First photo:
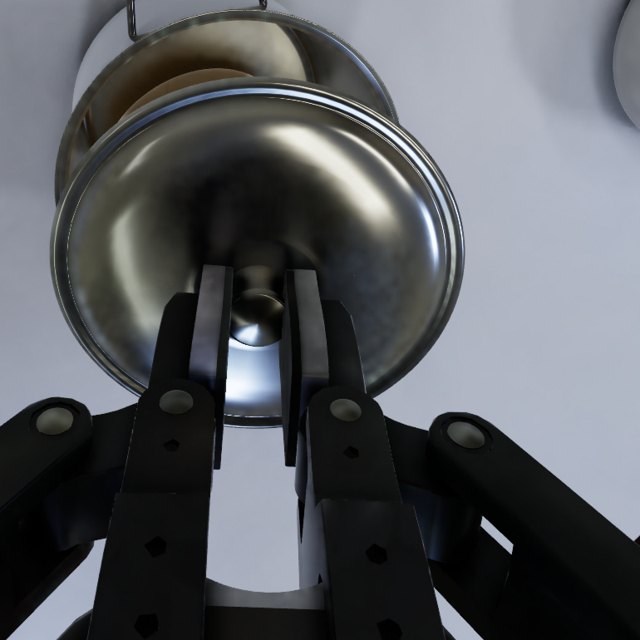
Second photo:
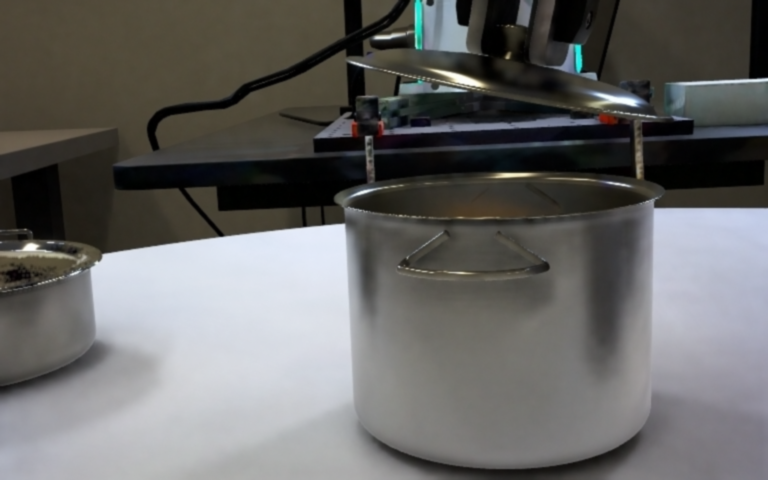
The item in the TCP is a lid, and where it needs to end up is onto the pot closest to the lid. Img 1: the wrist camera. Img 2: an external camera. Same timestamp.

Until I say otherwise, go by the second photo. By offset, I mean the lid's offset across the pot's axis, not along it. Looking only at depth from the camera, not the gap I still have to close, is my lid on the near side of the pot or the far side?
It's on the far side.
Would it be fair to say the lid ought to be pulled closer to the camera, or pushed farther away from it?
pulled
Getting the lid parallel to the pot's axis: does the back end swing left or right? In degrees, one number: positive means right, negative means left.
-12.3
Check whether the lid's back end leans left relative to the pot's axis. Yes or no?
no
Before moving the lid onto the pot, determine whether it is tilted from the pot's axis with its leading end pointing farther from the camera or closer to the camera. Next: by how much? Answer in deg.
0.8° farther
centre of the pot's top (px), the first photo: (238, 184)
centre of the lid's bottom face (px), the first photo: (257, 270)
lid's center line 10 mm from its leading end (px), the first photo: (258, 297)
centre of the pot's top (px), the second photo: (495, 190)
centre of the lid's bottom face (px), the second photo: (506, 89)
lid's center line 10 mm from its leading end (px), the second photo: (513, 55)
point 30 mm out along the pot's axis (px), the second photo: (494, 86)
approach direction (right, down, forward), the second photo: [0.04, 0.98, 0.19]
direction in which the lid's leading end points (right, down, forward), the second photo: [-0.17, 0.96, 0.23]
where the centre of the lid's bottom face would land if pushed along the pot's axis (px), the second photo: (507, 186)
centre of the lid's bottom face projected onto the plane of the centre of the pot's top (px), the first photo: (235, 214)
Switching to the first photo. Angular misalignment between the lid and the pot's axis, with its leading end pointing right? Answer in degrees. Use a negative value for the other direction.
12.3
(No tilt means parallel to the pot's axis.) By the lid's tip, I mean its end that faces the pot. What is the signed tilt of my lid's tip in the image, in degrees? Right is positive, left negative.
12.3°
